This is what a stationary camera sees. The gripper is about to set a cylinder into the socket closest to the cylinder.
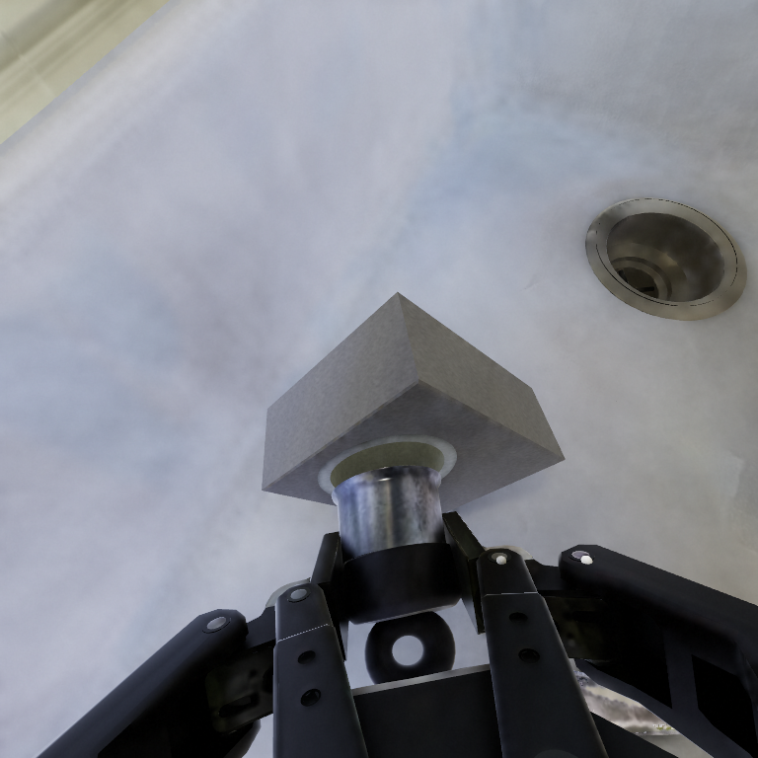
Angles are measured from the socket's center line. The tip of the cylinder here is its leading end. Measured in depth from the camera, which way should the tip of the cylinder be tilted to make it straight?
Away from the camera
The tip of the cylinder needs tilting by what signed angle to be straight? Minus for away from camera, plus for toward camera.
-3°
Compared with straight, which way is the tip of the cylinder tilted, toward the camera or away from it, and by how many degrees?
Toward the camera, 3°
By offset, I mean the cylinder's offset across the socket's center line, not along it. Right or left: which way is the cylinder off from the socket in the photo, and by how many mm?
Left, 1 mm
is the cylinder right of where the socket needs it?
no
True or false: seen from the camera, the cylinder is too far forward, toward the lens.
False
